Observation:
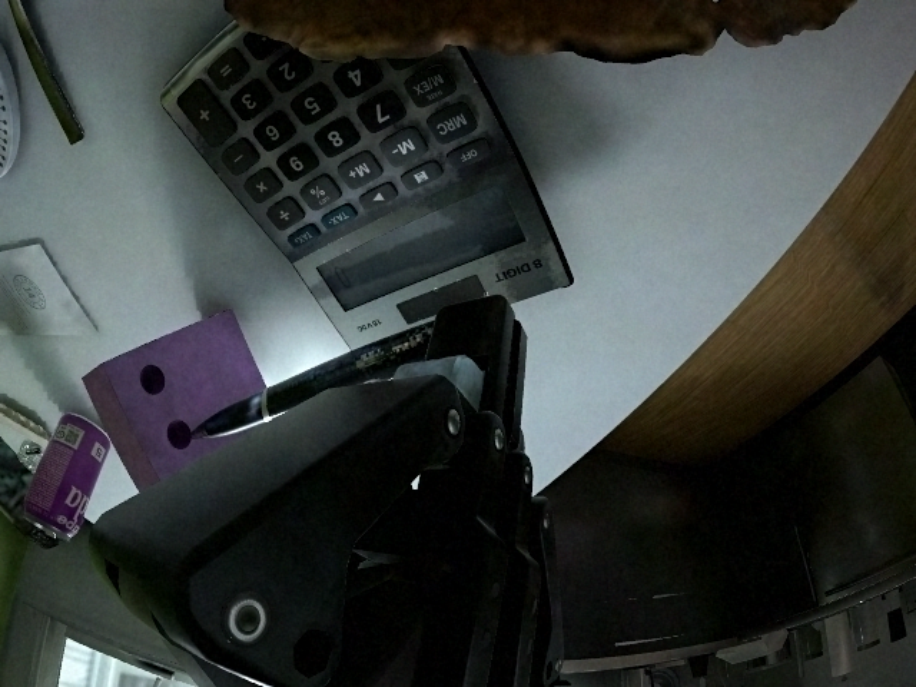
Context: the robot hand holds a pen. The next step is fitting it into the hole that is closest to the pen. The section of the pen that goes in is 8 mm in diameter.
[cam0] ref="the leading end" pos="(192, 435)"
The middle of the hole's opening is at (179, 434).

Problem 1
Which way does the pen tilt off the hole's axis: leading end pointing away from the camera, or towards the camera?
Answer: towards

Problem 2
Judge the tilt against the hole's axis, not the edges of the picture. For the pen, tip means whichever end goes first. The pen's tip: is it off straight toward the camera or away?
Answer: Toward, by 5°.

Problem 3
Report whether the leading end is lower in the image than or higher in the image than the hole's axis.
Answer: lower

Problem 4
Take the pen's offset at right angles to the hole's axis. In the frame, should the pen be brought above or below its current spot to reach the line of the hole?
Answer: Above

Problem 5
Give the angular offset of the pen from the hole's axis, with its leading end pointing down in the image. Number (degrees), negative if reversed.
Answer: 4

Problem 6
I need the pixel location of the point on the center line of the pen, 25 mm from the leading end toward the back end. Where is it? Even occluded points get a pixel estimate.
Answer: (227, 421)

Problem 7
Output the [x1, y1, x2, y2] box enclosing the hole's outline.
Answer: [167, 419, 191, 449]

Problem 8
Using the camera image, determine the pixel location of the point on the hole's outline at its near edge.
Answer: (167, 437)

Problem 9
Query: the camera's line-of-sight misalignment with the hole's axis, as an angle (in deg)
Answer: 32

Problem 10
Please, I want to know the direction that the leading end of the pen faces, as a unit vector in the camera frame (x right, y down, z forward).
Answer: [-0.90, 0.34, 0.28]

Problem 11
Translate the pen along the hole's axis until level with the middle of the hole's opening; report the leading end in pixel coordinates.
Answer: (180, 438)

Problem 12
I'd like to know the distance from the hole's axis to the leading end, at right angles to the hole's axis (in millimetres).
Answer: 2.0
